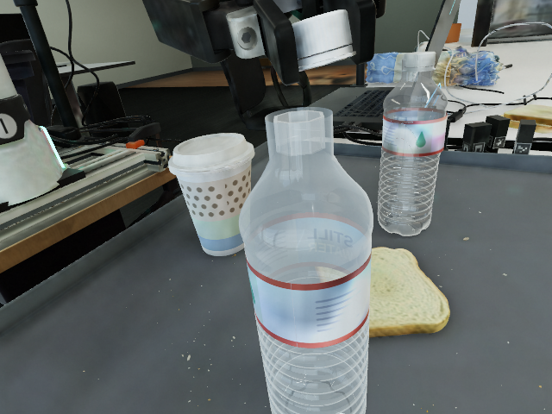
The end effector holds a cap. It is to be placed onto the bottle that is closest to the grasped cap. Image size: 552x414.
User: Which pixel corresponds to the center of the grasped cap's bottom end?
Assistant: x=322, y=64

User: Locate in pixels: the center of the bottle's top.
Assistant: x=298, y=116

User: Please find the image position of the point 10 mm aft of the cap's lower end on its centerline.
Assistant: x=317, y=37

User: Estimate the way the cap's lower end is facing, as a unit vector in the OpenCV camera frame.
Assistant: [0.26, 0.89, 0.38]

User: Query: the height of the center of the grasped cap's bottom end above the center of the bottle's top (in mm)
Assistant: 18

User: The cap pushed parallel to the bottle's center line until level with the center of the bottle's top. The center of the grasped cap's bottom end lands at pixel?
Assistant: x=323, y=109

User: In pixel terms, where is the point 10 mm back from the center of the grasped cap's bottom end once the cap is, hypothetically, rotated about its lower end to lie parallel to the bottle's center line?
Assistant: x=321, y=36

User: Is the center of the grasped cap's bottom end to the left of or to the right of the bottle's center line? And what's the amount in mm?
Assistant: 11 mm right

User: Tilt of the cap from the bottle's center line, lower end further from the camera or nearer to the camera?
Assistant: Nearer

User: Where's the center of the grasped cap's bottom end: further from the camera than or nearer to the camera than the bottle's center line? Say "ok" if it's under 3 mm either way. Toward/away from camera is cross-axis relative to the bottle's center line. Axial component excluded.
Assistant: Further

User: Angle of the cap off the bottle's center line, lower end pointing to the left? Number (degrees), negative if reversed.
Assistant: -10
